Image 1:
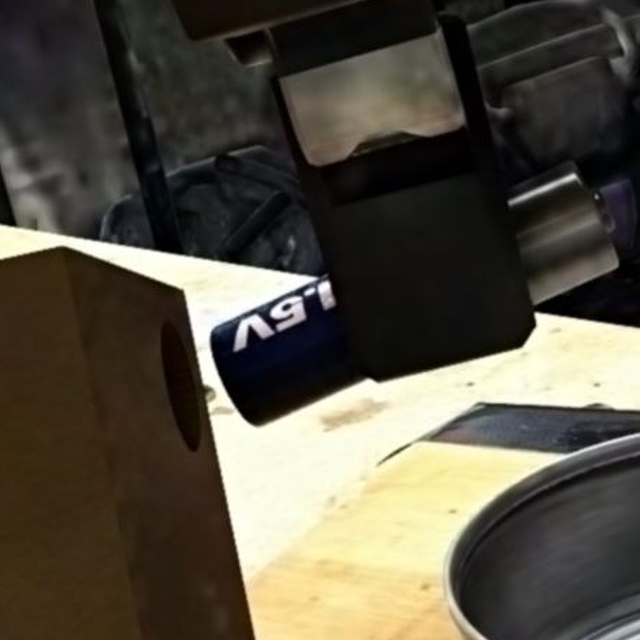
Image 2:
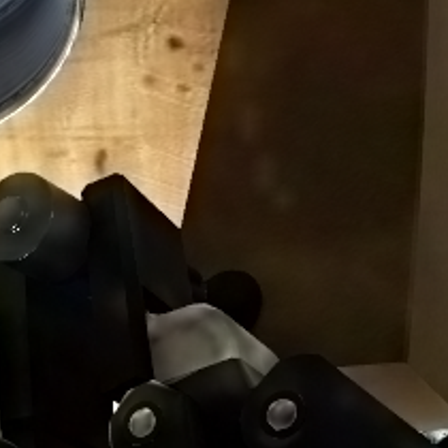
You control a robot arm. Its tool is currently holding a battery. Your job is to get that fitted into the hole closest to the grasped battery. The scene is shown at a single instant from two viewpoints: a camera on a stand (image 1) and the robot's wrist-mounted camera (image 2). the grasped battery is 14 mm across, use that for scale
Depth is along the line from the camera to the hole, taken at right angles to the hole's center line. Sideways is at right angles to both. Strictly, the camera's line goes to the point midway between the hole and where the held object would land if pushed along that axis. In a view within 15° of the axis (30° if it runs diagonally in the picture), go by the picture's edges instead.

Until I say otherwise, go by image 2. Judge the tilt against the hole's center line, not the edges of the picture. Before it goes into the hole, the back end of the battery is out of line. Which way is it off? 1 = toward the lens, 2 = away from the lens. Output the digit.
1
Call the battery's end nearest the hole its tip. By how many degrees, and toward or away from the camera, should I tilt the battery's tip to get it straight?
12.2 degrees, toward the camera.
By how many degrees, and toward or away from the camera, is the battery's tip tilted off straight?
12.2 degrees, away from the camera.
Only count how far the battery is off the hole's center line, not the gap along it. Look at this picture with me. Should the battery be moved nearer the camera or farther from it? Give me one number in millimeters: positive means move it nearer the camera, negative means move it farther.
+6.0 mm
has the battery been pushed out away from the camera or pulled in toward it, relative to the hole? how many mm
pushed out away from the camera, 6.0 mm
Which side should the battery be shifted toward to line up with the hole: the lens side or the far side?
the lens side
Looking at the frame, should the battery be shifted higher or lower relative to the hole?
Higher
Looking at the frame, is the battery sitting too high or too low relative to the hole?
Too low
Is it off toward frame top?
No
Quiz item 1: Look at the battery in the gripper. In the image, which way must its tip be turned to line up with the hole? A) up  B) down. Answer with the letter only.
B
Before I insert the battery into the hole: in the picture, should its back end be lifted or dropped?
Lifted
